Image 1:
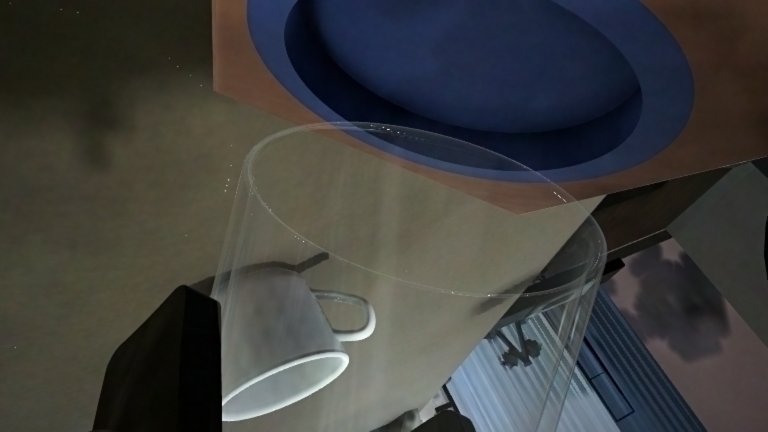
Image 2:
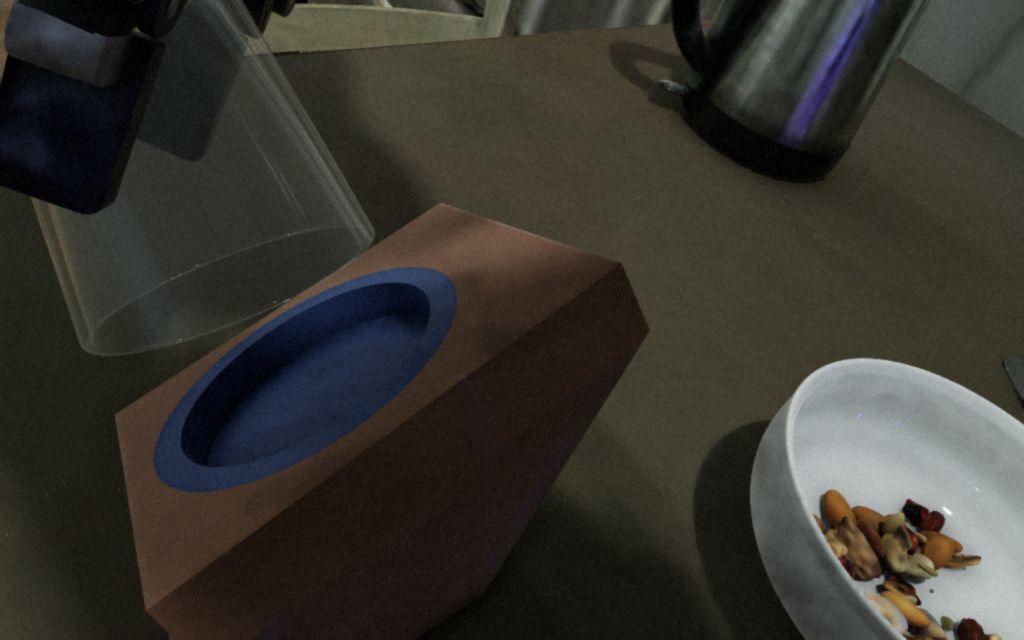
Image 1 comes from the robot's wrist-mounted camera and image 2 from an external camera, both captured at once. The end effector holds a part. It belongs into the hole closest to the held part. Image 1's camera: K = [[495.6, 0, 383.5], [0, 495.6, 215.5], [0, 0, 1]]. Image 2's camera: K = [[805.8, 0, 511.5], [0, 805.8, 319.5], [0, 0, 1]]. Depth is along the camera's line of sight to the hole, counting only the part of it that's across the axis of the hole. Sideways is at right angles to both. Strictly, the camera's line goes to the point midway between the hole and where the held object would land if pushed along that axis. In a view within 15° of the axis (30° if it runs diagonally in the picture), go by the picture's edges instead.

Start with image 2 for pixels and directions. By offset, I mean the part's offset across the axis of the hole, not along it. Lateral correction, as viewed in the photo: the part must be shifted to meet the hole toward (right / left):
Right

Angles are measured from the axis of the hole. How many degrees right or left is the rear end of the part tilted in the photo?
10° right.

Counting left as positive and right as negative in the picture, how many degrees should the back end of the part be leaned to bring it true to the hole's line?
10°

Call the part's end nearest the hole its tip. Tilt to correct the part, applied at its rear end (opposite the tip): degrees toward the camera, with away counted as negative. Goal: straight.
3°

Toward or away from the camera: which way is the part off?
Toward the camera
